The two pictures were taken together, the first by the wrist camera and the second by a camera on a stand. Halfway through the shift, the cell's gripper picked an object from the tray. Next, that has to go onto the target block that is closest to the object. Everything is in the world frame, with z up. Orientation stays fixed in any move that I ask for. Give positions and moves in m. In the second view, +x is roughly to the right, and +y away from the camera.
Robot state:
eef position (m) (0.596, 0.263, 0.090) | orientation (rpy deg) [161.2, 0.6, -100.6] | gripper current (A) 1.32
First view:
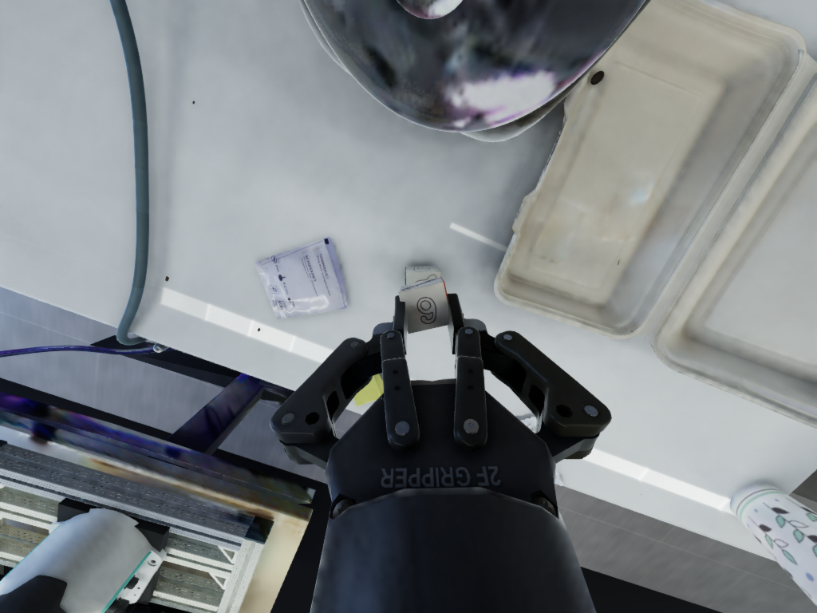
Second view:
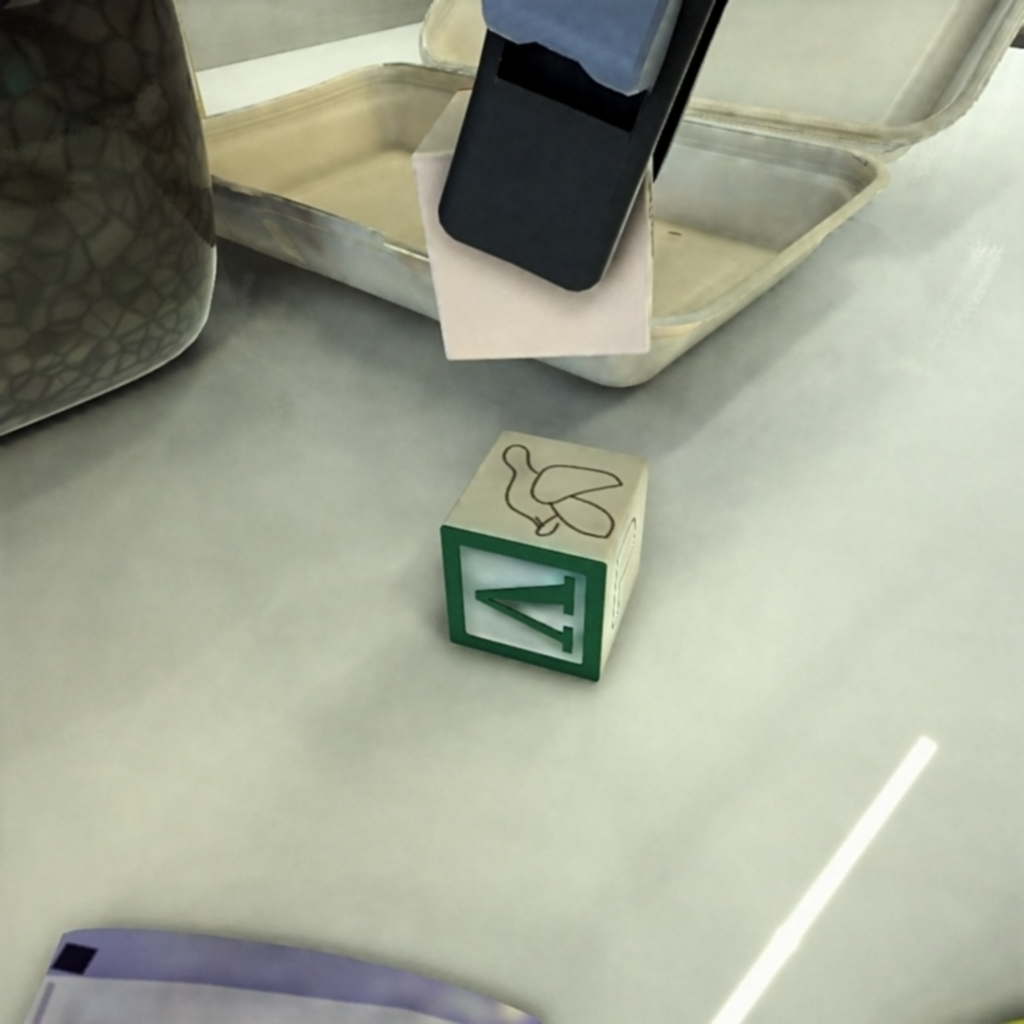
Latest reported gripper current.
1.32 A
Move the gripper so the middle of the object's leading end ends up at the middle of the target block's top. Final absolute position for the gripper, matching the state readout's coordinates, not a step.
(0.595, 0.263, 0.055)
